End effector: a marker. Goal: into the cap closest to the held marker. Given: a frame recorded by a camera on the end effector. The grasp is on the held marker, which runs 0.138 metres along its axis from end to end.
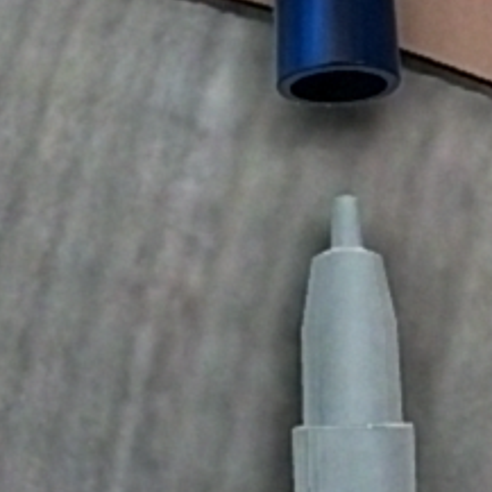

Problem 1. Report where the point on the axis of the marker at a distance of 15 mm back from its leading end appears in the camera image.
(349, 326)

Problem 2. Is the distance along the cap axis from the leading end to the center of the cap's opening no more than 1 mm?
No

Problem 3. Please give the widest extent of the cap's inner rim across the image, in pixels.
98

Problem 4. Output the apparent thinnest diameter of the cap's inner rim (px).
32

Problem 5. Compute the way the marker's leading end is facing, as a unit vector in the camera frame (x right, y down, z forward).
[-0.04, -1.00, 0.07]

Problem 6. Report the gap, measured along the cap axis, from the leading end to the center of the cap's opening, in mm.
13.1

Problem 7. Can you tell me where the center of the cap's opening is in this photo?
(338, 87)

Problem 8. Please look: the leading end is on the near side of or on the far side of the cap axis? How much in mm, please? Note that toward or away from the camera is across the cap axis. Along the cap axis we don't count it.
2.3 mm to the far side

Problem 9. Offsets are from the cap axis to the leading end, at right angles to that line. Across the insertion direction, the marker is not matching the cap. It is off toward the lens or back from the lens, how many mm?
Back from the lens, 2.3 mm.

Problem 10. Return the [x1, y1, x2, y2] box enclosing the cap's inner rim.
[289, 70, 387, 102]

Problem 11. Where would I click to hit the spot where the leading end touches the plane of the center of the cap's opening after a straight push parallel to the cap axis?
(339, 93)

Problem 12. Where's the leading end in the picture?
(345, 199)

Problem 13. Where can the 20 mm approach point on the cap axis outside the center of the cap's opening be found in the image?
(347, 254)
